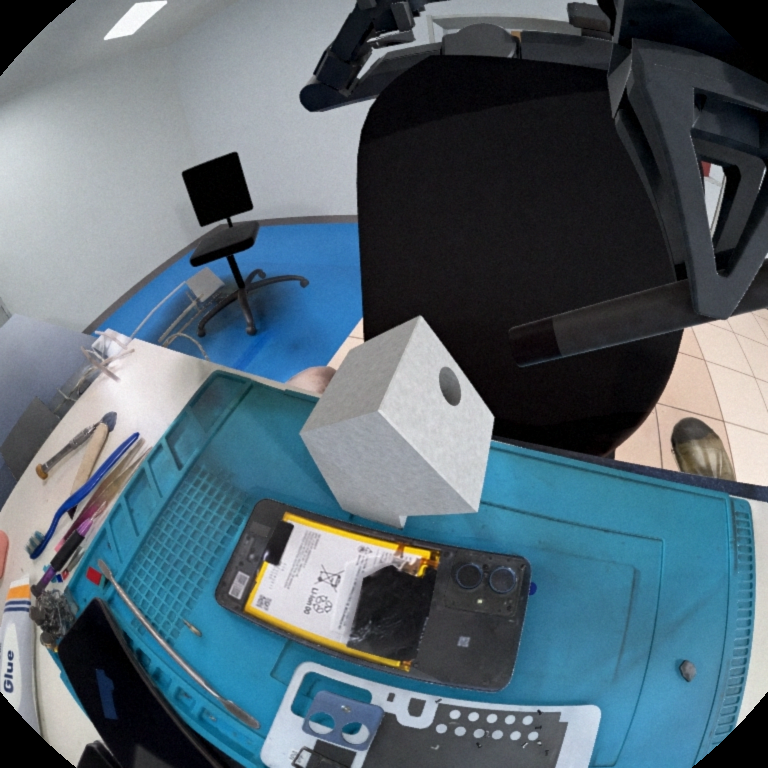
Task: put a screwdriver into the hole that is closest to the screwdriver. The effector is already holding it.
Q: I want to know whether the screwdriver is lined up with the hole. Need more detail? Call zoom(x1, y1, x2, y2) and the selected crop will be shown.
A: zoom(400, 180, 700, 480)
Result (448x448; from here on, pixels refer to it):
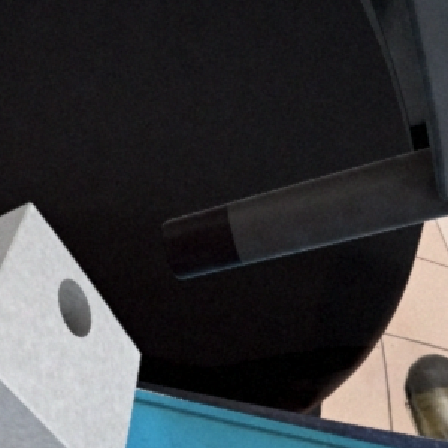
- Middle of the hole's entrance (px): (75, 307)
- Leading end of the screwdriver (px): (171, 250)
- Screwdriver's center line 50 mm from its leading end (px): (345, 205)
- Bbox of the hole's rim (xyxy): [58, 278, 91, 337]
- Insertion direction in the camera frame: [-0.73, 0.26, 0.63]
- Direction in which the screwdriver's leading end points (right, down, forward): [-0.76, 0.19, 0.62]
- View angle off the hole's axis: 61 degrees
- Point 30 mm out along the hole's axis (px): (170, 277)
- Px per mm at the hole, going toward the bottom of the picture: 3.5
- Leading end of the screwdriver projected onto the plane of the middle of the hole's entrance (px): (81, 281)
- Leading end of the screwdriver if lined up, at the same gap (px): (170, 277)
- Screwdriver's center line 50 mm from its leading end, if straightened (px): (341, 191)

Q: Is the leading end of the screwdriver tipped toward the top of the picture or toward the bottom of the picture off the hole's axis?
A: Up

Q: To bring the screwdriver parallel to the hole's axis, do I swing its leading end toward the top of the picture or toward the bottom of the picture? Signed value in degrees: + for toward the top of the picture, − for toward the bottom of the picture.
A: -4

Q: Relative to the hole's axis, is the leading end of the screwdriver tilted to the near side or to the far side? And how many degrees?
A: Near side, 1 degree

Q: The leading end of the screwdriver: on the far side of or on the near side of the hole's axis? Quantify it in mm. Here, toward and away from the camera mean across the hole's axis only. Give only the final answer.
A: Far side, 9.1 mm

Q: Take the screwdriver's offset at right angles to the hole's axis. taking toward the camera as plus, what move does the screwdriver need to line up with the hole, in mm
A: +9.1 mm
